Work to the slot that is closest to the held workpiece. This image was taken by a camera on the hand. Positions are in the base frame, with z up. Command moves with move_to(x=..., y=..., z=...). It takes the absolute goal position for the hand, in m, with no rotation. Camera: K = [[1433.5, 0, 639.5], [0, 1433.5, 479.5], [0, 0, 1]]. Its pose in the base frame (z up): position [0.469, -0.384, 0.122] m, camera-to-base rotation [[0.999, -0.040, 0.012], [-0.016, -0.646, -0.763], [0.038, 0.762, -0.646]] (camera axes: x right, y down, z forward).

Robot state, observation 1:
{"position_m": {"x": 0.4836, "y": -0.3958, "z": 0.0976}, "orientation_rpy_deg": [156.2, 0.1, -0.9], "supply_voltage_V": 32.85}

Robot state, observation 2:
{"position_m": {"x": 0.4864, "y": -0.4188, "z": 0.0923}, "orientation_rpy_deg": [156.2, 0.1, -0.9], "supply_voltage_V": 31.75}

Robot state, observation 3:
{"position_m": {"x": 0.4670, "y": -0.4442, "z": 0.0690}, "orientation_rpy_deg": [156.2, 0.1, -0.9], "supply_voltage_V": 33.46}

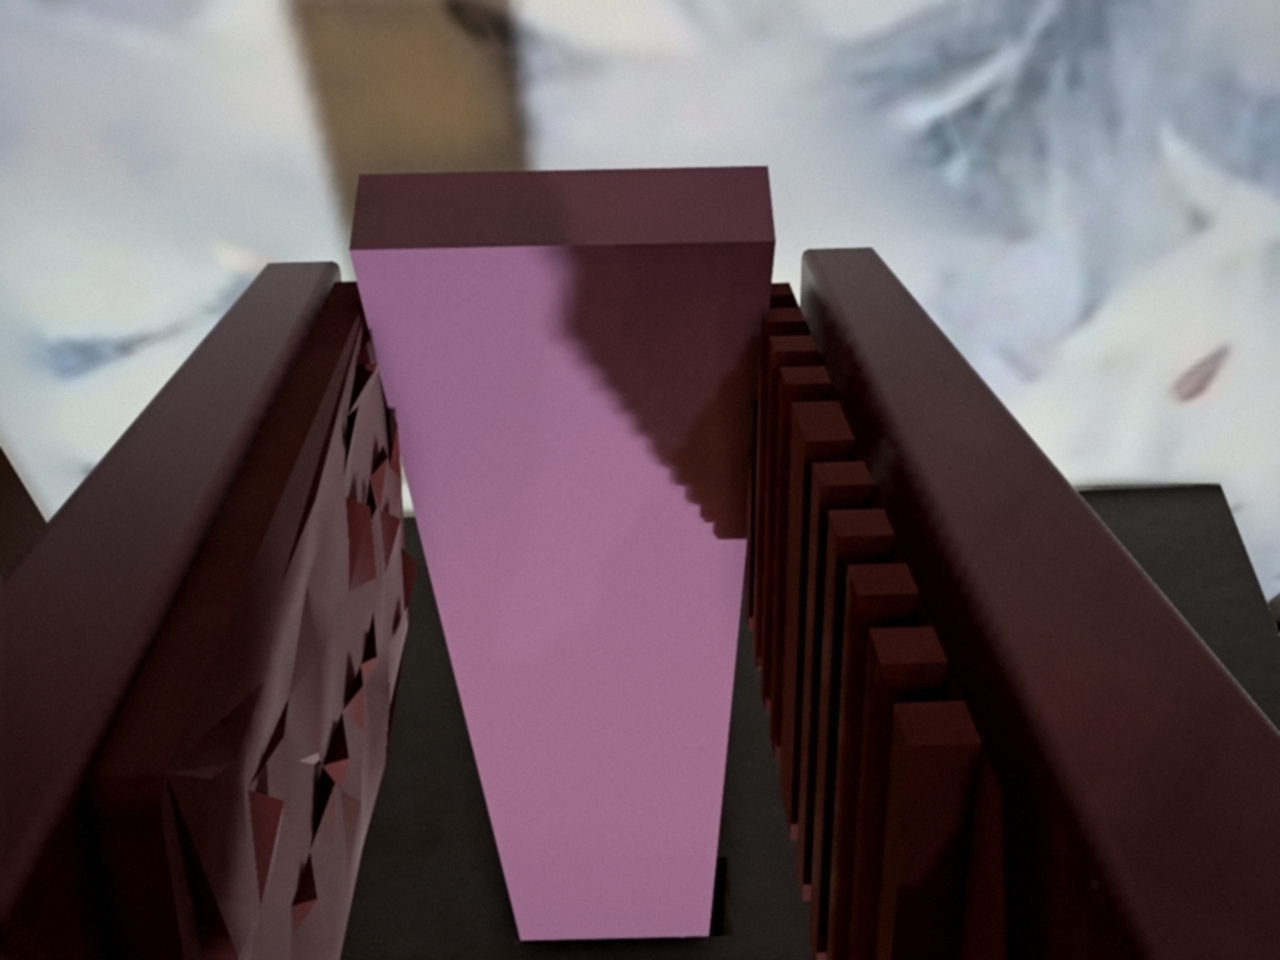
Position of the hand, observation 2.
{"x": 0.4864, "y": -0.4188, "z": 0.0923}
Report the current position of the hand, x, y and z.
{"x": 0.4670, "y": -0.4442, "z": 0.0690}
